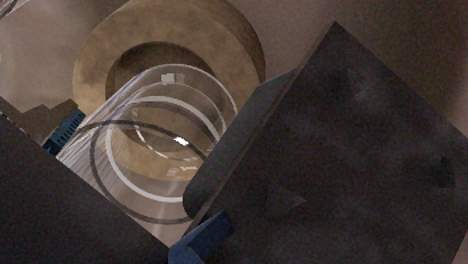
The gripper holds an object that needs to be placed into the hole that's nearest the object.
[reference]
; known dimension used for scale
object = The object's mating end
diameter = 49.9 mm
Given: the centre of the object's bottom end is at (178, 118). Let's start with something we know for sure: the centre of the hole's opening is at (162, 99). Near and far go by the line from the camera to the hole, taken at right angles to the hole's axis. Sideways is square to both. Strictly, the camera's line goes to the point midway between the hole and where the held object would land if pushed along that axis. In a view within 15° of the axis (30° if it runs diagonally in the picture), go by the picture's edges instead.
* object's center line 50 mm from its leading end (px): (143, 190)
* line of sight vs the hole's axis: 27°
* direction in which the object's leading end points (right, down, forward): [0.27, -0.41, 0.87]
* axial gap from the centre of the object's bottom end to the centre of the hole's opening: 16.3 mm
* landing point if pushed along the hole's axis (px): (186, 102)
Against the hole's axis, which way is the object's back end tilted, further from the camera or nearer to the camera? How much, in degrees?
0°
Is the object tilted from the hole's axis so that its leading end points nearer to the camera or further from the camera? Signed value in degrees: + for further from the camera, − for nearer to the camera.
0
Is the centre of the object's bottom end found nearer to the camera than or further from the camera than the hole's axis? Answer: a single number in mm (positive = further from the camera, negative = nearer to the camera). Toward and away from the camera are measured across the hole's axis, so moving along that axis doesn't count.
-4.3
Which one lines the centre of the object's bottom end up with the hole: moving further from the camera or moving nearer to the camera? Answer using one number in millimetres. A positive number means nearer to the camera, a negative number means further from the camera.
-4.3
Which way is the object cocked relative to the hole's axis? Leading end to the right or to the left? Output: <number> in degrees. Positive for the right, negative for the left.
0
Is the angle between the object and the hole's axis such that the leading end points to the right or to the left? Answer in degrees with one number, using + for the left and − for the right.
0
